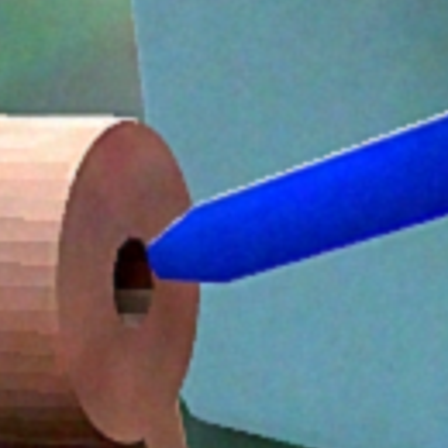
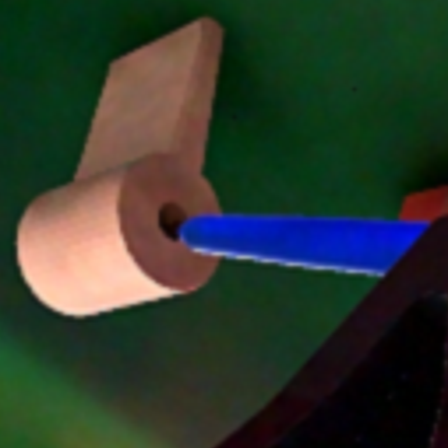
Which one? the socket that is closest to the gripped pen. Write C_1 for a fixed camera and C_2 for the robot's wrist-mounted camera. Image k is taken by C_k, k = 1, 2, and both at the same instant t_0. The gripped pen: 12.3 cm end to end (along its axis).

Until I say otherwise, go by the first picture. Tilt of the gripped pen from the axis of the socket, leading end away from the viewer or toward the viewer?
Away
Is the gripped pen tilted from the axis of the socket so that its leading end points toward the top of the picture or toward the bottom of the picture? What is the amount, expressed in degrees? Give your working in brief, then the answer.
Leading end at [158, 261]
20 mm back along its center line: [378, 187]
If it were straight, that would be at [394, 267]
The difference has a component of 78.7 px toward the top of the picture
At about 12.8 px/mm, that's 78.7 / 12.8 = 6.1 mm
Its back end leans asin(6.1 / 20) = 18° that way, so its leading end points toward the bottom of the picture
So: Down, 18 degrees
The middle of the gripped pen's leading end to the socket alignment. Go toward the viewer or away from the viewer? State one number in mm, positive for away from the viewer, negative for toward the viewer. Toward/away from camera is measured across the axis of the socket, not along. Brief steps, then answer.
The first picture: leading end at [158, 261], socket at [133, 282]
The second picture: leading end at [186, 232], socket at [173, 221]
Let g be the gap along the axis, d the offset away from the first picture's camera, and s the offset downward in the first picture
s ≈ -1.7 mm
In the first picture it looks 1.9 mm out along the axis: 0.9 g + 0.43 d = 1.9
In the second picture it looks 2.6 mm across the axis (down is positive): -0.92 d - 0.4 s = 2.6
Solving: g = 3.1 mm, d = -2.1 mm
So: 2.1
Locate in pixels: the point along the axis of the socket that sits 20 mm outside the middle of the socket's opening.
[365, 288]
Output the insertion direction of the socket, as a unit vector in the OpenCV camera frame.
[-0.98, -0.04, 0.21]
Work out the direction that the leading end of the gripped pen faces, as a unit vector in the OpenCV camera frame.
[-0.92, 0.27, 0.27]
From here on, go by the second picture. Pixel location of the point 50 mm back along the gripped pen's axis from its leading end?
[362, 245]
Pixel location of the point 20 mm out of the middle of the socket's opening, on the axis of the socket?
[249, 198]
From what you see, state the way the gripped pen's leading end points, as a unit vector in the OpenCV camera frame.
[-0.58, -0.07, 0.81]
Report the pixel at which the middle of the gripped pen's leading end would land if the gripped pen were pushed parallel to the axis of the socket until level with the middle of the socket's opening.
[174, 235]
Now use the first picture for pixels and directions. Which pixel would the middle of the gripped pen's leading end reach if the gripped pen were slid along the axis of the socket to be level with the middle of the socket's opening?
[122, 260]
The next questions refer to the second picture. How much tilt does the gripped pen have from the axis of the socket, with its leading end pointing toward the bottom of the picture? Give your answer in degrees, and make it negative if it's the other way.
-10
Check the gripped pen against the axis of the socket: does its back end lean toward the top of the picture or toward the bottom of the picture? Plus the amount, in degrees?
Down, 10 degrees
